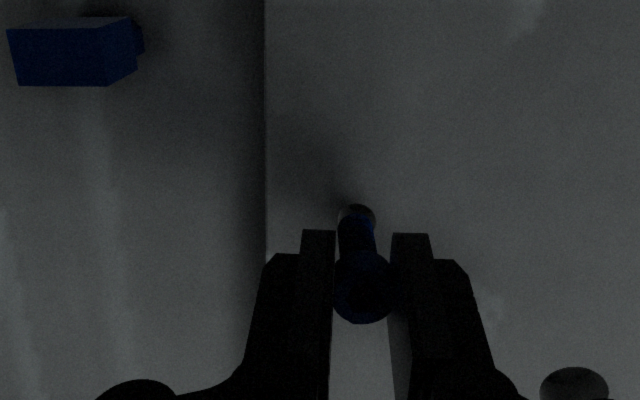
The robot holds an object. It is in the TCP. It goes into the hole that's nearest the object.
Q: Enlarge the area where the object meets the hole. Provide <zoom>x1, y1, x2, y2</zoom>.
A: <zoom>270, 150, 430, 310</zoom>
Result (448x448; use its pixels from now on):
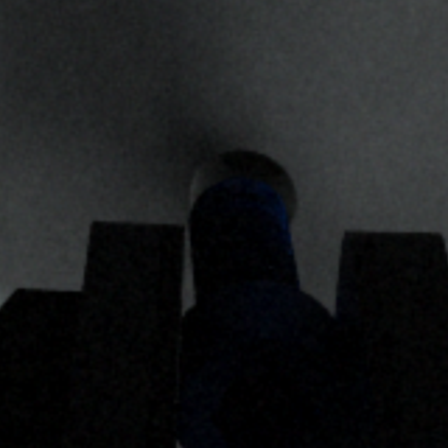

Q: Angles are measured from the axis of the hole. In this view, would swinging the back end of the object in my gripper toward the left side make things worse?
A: No

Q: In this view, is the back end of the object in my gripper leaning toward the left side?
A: No

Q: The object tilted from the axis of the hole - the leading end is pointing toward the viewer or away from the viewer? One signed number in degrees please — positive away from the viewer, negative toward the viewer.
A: 0
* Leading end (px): [237, 219]
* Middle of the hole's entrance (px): [242, 199]
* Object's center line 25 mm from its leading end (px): [260, 389]
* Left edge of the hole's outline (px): [191, 187]
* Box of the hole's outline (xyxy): [191, 151, 295, 245]
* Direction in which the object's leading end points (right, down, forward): [-0.02, -0.45, 0.89]
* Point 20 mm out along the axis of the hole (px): [215, 314]
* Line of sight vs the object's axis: 29 degrees
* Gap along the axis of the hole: 5 mm
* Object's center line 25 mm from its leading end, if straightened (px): [200, 377]
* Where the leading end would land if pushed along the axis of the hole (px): [243, 195]
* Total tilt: 10 degrees
